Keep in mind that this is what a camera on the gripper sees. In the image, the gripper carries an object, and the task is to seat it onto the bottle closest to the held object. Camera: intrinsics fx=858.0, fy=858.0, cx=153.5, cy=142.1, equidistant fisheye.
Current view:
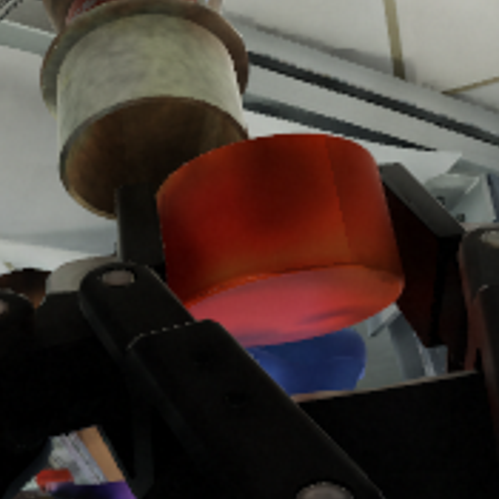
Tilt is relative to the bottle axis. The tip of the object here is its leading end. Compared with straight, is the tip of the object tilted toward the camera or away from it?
The tip is tilted 13° toward the camera.
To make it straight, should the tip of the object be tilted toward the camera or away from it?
The tip should be tilted 13° away from the camera.
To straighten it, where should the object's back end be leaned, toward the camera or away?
It should be leaned toward the camera.
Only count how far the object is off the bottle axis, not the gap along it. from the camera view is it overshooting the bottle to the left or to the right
to the right
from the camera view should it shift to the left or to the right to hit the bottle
to the left
